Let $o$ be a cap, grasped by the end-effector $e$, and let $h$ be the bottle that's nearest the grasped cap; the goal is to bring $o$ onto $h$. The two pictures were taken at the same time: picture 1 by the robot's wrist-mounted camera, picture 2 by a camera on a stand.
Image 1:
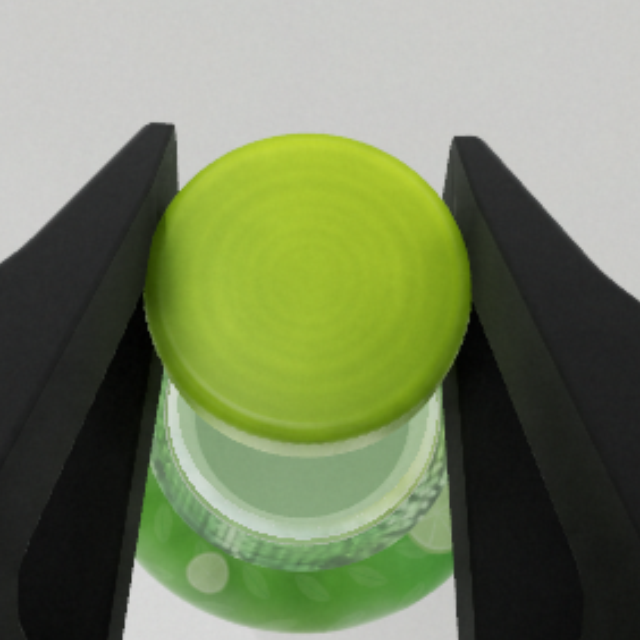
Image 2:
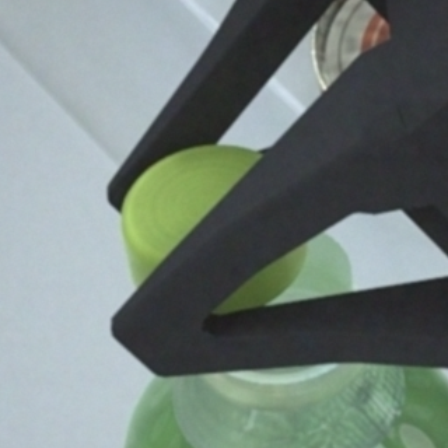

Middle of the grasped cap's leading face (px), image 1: (306, 307)
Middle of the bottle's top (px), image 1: (303, 403)
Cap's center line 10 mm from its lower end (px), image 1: (307, 284)
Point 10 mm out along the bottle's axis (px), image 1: (303, 395)
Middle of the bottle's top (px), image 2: (275, 277)
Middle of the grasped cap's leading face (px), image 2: (218, 253)
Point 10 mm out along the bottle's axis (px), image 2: (271, 236)
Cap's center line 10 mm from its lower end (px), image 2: (209, 211)
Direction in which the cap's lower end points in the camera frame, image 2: [0.12, 0.68, 0.73]
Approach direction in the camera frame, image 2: [0.06, 0.68, 0.73]
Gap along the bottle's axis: 7.1 mm
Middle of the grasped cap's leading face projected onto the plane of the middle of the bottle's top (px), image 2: (221, 282)
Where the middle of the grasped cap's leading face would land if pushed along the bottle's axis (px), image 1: (306, 318)

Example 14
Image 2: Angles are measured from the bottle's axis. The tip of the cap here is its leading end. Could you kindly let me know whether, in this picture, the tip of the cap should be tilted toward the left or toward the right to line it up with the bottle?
The tip should be tilted toward the left.

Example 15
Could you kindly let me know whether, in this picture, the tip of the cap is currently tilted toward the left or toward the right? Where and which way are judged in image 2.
The tip is tilted toward the right.

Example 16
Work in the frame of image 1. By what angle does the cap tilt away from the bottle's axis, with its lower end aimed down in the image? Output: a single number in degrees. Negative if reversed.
+3.3

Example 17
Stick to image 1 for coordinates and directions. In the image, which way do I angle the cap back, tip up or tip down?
Tip up
